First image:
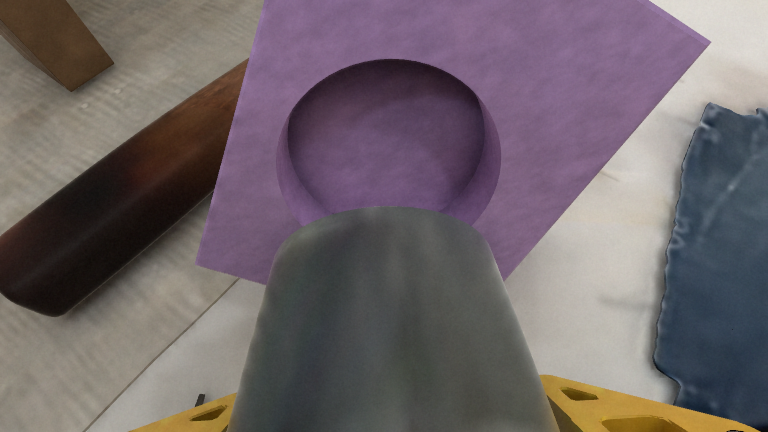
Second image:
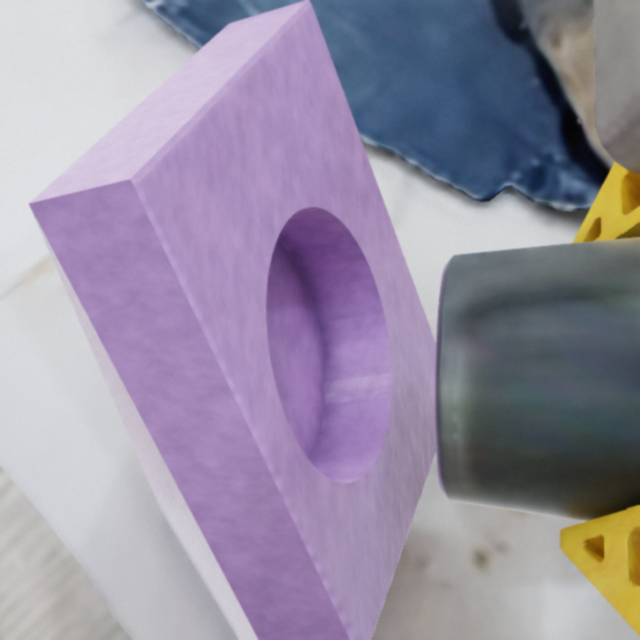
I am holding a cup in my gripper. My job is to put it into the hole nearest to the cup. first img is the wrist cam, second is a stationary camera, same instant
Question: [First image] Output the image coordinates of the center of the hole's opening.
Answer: [389, 175]
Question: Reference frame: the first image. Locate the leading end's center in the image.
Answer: [383, 268]
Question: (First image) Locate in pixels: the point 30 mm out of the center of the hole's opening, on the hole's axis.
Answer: [396, 249]
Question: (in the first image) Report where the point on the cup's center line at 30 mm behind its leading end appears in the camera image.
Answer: [389, 401]
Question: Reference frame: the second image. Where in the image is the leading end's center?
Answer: [445, 377]
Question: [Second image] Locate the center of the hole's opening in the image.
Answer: [335, 343]
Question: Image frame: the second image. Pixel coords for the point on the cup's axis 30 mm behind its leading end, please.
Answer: [591, 380]
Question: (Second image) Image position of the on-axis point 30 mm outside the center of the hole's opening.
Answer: [471, 323]
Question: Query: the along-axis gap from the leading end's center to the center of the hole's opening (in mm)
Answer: 19 mm
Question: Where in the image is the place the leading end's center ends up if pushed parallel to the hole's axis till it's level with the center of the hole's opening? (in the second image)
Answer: [364, 387]
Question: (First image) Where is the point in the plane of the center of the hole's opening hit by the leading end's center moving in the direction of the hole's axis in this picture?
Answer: [380, 222]
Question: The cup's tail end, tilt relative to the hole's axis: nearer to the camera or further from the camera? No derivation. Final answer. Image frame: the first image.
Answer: further
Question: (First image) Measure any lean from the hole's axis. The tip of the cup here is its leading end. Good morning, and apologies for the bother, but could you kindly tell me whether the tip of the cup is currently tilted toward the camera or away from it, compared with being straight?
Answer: Toward
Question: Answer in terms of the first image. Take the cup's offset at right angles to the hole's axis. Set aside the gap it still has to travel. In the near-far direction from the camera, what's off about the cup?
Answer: It's too far from the camera.
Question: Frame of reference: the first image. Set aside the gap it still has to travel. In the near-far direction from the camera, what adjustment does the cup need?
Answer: Move it nearer the camera.
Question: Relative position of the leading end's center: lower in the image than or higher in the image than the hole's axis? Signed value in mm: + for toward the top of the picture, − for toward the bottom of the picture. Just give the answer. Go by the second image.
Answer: -10
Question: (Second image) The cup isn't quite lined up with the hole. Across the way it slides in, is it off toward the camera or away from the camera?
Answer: away
